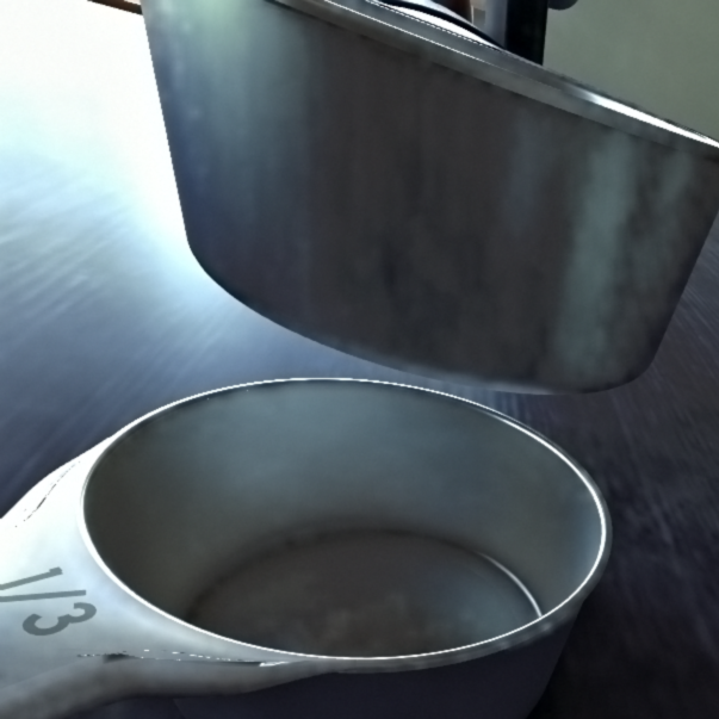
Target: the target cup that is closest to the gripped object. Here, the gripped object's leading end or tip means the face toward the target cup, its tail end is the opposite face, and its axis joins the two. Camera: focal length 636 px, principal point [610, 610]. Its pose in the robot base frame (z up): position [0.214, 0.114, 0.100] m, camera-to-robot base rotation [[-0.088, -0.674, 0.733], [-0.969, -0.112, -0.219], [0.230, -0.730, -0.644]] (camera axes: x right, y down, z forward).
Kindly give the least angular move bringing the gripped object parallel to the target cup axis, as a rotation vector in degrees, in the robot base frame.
[-4, -1, 0]
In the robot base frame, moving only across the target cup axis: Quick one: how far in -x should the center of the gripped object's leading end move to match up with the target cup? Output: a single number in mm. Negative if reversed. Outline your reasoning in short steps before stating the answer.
Move right ≈ -7.9 mm, along [0.12, -0.99, 0.00]
Move away from the camera ≈ -9.4 mm, along [0.99, 0.12, 0.00]
x: -7.9 × 0.12 + -9.4 × 0.99 = -10.3 mm
=> +10.3
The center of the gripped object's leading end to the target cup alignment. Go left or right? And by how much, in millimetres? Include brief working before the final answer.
Leading end at [446, 298], target cup at [377, 485]
Gap along the axis ≈ 22.6 mm
Pushed straight in, it lands at [436, 456]
Its miss has a component of 58.5 px right
Scale that way ≈ 7.37 px/mm
Offset = 58.5 / 7.37 = 7.9 mm
=> left, 7.9 mm
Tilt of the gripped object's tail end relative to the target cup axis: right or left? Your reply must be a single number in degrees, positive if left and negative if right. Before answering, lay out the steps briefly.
Leading end at [446, 298]
20 mm back along its center line: [470, 107]
If it were straight, that would be at [457, 103]
The difference has a component of 13.4 px right
At about 9.84 px/mm, that's 13.4 / 9.84 = 1.4 mm
Its tail end leans asin(1.4 / 20) = 4° that way, so its leading end points left
=> -4
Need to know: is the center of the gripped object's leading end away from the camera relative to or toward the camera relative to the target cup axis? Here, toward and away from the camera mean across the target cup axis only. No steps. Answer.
away
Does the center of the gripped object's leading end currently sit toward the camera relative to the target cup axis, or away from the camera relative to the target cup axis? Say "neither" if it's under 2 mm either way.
away
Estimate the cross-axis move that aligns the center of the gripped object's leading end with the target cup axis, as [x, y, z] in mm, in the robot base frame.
[-10.3, 6.7, 0.0]
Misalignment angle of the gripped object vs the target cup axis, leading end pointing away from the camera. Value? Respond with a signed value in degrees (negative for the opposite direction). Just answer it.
-1
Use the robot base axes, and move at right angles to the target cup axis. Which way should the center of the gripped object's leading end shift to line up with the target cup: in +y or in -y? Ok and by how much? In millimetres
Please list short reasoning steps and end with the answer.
Move right ≈ -7.9 mm, along [0.12, -0.99, 0.00]
Move away from the camera ≈ -9.4 mm, along [0.99, 0.12, 0.00]
y: -7.9 × -0.99 + -9.4 × 0.12 = 6.7 mm
=> +y, 6.7 mm
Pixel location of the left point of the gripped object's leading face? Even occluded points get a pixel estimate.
[196, 238]
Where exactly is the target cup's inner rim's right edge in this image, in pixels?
[598, 504]
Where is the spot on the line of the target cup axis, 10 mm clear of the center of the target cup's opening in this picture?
[376, 417]
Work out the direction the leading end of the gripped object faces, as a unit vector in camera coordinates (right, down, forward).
[-0.29, 0.73, 0.61]
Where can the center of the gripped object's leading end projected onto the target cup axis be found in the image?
[375, 314]
